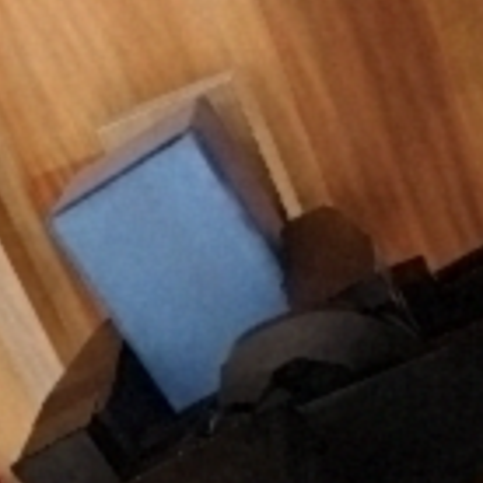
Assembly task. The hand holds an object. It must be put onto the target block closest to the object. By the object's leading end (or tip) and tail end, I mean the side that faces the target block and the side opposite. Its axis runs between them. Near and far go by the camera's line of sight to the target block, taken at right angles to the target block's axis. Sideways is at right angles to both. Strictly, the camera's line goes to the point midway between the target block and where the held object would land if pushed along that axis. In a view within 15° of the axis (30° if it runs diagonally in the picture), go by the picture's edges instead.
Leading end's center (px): x=222, y=264
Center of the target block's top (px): x=224, y=245
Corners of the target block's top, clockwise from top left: x=92, y=130, x=230, y=74, x=348, y=354, x=219, y=396
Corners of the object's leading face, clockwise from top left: x=71, y=173, x=205, y=91, x=365, y=351, x=238, y=420
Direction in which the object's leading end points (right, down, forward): [0.01, -0.30, 0.95]
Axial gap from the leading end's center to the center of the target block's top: 3.2 mm
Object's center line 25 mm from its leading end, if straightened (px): x=201, y=314
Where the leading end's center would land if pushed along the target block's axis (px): x=224, y=258

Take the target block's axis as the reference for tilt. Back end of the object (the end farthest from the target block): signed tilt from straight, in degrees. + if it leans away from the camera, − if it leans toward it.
-5°

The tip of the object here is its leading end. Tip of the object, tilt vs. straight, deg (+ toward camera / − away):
-5°

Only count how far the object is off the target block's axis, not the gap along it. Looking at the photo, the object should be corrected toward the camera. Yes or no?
Yes

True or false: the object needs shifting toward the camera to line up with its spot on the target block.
True

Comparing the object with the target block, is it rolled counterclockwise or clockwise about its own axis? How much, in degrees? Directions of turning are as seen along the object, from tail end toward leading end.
Counterclockwise, 9°

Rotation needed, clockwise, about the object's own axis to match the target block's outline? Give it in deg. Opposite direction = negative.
9
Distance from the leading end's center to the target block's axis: 2.8 mm
